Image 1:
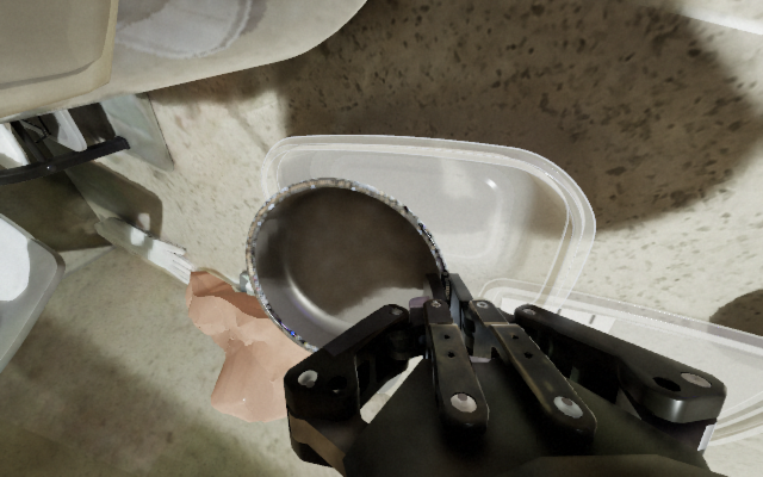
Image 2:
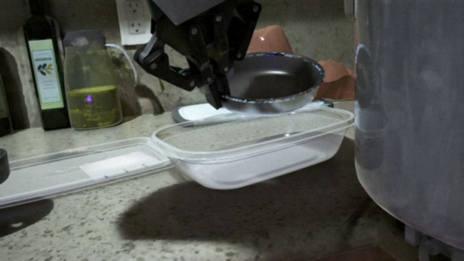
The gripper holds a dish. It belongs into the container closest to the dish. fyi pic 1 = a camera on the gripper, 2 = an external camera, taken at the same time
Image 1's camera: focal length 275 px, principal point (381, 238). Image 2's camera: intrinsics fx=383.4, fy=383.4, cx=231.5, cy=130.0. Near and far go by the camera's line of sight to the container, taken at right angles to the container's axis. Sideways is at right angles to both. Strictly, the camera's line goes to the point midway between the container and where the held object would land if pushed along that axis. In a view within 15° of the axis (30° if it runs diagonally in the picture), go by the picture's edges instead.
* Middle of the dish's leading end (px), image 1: (354, 266)
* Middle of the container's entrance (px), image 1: (391, 244)
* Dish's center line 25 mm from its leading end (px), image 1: (340, 285)
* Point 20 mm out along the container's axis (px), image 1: (381, 261)
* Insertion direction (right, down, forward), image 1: [0.40, -0.60, 0.70]
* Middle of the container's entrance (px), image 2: (255, 123)
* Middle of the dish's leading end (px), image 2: (265, 94)
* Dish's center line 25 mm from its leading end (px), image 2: (264, 74)
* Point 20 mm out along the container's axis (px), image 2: (254, 106)
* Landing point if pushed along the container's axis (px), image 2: (266, 121)
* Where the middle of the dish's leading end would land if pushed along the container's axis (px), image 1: (373, 238)
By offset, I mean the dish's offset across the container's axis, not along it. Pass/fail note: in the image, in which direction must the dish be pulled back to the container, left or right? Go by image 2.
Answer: Left
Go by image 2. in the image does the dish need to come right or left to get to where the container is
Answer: left
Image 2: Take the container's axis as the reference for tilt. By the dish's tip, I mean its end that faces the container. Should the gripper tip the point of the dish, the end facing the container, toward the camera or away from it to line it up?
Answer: Toward the camera
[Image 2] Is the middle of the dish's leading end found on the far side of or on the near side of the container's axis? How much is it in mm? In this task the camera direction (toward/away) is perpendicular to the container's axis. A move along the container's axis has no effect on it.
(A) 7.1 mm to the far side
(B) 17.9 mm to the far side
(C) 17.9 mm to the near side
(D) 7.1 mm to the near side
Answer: A
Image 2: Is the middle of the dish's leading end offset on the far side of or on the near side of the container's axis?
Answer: Far side
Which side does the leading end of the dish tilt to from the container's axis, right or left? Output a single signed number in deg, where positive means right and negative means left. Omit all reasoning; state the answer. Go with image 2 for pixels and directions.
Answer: -1
